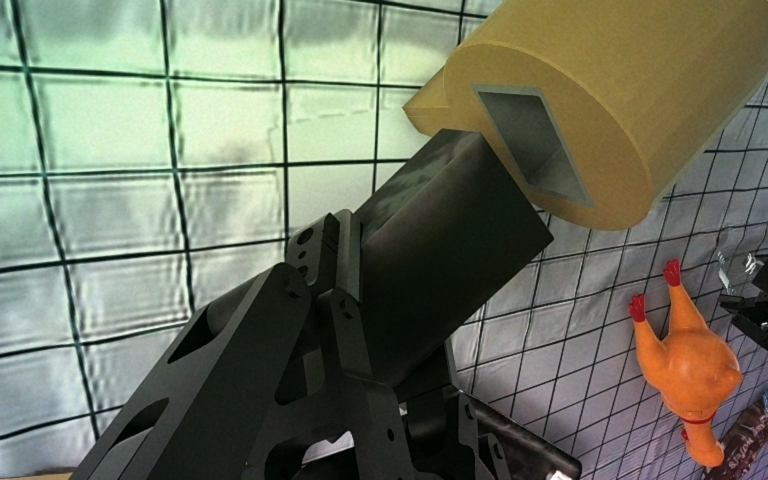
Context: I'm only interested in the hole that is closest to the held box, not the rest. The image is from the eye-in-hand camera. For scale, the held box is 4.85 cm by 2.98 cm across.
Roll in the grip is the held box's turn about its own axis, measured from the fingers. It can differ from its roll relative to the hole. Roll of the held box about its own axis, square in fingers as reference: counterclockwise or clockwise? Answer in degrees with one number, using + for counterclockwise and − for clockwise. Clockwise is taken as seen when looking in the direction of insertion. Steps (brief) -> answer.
Across its leading end, its midline runs from (460, 127) to (533, 228)
Square in the fingers, that would run from (467, 129) to (525, 224)
So it's rolled about 11° counterclockwise
Answer: 11
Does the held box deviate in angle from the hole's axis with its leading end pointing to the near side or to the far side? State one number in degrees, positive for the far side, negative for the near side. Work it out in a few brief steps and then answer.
If it were straight, the held box would be seen about 69° from end-on
It's seen about 74° from end-on
Its tail end leans 74 - 69 = 5° to the far side, so its leading end points to the near side
Answer: -5
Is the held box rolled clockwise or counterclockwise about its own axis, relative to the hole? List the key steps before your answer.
Across its leading end, its midline runs from (460, 127) to (533, 228)
Matched to the hole, that would run from (467, 129) to (525, 224)
So it's rolled about 11° counterclockwise
Answer: counterclockwise
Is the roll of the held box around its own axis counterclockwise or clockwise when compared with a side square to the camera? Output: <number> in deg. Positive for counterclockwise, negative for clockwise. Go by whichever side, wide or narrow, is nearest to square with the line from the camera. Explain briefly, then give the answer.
Across its leading end, its midline runs from (460, 127) to (533, 228)
Square to the camera, that would run from (451, 132) to (547, 231)
So it's rolled about 28° clockwise
Answer: -28
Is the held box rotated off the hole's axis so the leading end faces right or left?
right
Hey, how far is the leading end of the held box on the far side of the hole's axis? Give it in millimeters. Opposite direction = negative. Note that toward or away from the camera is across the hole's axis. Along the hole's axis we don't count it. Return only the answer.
-6.9
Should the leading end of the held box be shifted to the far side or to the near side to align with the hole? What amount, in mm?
far side, 6.9 mm
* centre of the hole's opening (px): (532, 146)
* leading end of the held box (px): (498, 181)
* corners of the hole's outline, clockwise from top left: (476, 90), (539, 96), (588, 201), (527, 183)
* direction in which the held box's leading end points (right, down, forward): [0.73, -0.68, 0.01]
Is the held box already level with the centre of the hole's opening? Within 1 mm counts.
no
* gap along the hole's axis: 21.2 mm
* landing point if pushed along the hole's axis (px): (538, 139)
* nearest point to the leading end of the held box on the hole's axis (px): (494, 186)
